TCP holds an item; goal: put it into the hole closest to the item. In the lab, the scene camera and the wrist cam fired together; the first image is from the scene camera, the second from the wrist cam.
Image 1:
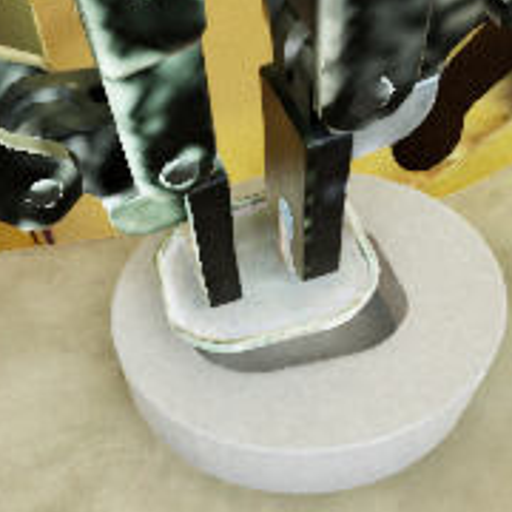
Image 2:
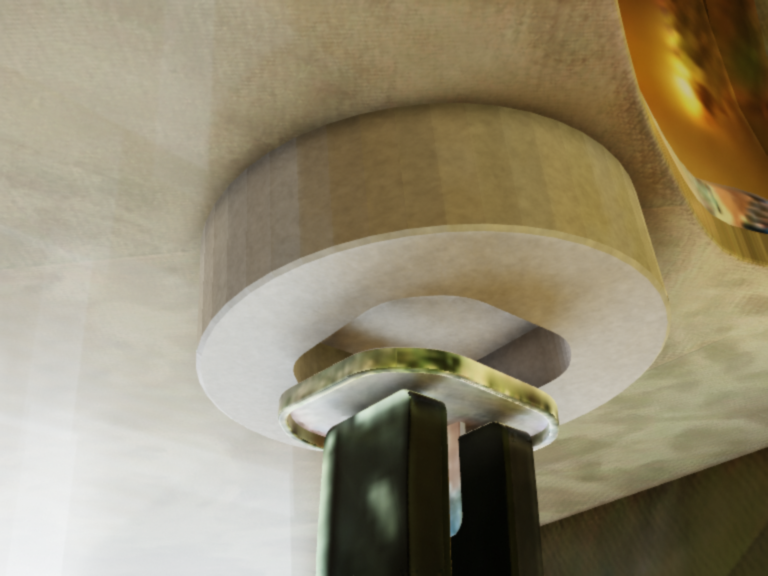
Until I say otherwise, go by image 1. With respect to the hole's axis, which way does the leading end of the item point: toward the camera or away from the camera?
away

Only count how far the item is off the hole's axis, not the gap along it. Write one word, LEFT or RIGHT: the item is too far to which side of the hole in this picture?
LEFT

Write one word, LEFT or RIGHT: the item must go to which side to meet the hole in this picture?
RIGHT

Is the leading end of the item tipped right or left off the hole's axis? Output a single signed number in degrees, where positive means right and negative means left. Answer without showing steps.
2

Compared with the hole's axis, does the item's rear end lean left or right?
left

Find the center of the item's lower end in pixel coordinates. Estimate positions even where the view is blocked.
(257, 271)

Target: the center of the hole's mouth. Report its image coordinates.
(283, 292)

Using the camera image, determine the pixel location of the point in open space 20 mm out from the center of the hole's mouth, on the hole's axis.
(285, 230)

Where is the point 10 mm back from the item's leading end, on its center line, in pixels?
(254, 243)

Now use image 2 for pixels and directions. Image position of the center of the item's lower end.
(419, 408)

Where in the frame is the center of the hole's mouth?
(434, 368)

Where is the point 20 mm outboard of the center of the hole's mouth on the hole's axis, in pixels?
(448, 483)

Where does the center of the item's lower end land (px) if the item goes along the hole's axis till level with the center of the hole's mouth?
(413, 358)

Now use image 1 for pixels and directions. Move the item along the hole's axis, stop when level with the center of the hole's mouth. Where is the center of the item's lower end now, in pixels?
(257, 296)

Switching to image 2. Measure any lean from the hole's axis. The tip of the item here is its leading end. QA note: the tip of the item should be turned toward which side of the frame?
Left

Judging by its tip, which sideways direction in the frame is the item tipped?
Right
